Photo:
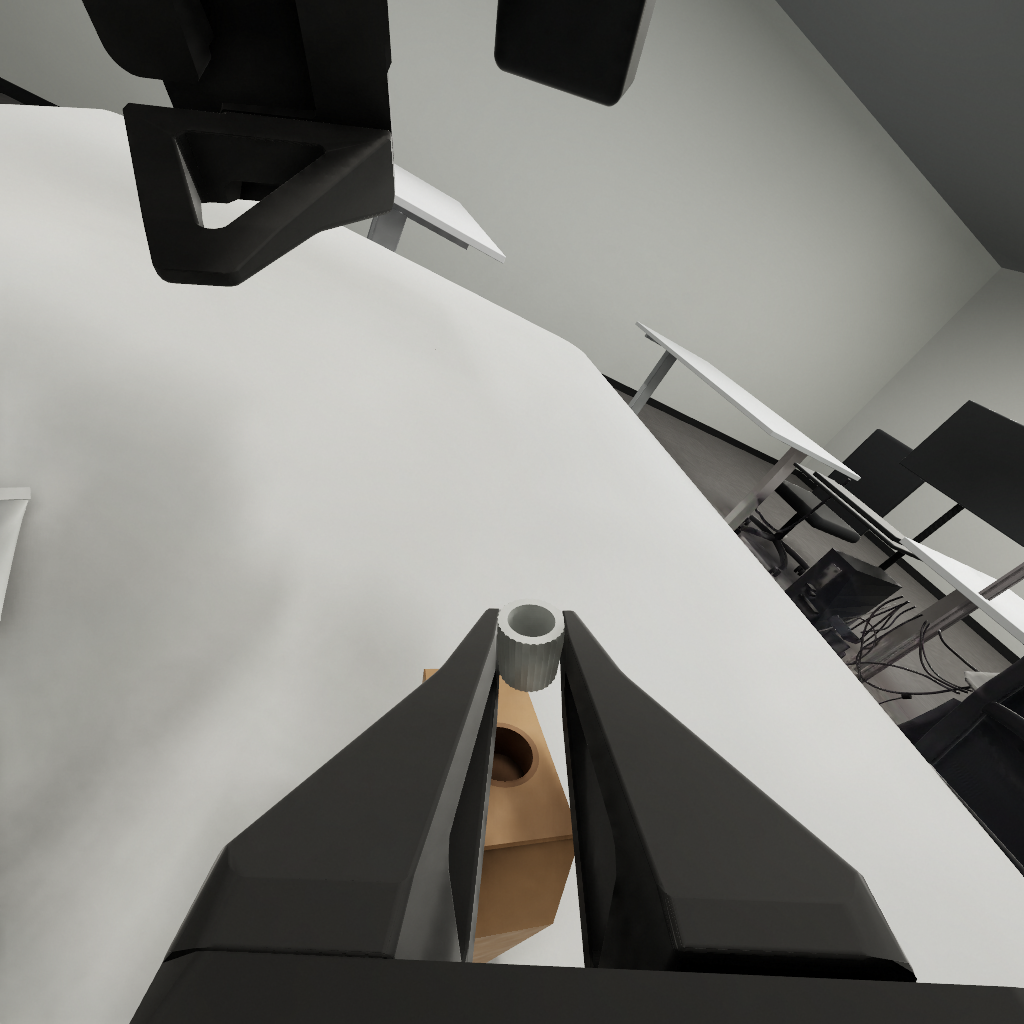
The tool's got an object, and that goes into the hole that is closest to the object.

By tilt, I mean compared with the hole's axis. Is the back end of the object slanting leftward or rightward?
It slants leftward.
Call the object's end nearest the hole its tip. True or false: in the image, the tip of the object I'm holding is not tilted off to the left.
True
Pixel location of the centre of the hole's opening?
(501, 752)
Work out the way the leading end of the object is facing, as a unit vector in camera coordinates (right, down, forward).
[-0.04, 0.88, 0.47]
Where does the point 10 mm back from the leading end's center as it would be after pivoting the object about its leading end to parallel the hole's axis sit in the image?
(534, 636)
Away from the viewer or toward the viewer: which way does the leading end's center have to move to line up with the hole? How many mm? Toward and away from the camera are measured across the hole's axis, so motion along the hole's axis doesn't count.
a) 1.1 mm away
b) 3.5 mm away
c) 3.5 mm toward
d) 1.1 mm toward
c
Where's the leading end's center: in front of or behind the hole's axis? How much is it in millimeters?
3.5 mm behind
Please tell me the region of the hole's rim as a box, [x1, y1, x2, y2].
[469, 726, 532, 781]
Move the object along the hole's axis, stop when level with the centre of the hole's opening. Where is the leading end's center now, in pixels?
(511, 743)
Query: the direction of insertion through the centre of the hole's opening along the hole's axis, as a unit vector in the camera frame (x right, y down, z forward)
[-0.16, 0.92, 0.35]
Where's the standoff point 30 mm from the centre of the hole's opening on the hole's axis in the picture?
(521, 657)
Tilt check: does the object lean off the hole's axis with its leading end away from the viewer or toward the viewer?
Away
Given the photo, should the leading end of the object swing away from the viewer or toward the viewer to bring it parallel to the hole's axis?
Toward
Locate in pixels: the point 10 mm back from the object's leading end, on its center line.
(529, 639)
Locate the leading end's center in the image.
(527, 670)
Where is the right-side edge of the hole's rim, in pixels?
(532, 760)
